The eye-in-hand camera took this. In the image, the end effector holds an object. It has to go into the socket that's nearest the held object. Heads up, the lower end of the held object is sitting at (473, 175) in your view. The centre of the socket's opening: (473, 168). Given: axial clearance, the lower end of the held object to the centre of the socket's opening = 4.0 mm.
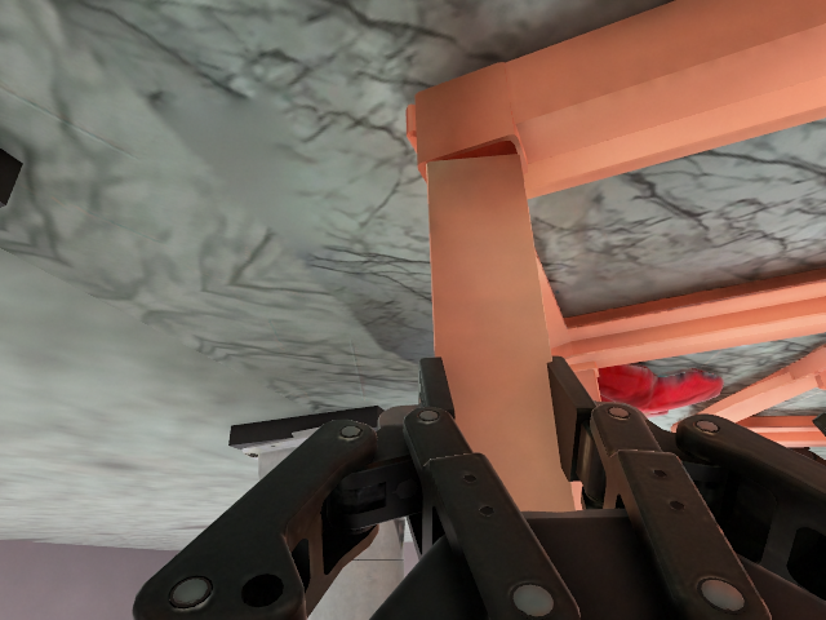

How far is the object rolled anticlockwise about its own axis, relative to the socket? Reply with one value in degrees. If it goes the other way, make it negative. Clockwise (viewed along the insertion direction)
-17.6
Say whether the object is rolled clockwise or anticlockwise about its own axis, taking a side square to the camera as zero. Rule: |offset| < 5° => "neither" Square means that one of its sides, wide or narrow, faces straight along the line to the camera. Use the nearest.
neither
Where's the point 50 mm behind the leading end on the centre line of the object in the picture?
(483, 284)
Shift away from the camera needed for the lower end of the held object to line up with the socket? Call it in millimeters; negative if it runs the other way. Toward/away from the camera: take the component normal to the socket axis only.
+1
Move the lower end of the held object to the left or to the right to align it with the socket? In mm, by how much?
0 mm
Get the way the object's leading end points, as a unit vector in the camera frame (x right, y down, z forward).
[-0.02, -0.88, 0.47]
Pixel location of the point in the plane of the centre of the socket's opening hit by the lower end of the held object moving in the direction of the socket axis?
(472, 167)
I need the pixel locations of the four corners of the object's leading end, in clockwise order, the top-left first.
(425, 161), (521, 153), (517, 188), (429, 195)
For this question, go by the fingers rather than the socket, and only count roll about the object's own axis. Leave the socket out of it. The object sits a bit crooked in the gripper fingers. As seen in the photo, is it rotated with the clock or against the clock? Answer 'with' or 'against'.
against
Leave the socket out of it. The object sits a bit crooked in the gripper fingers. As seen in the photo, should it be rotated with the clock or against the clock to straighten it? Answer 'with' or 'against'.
with
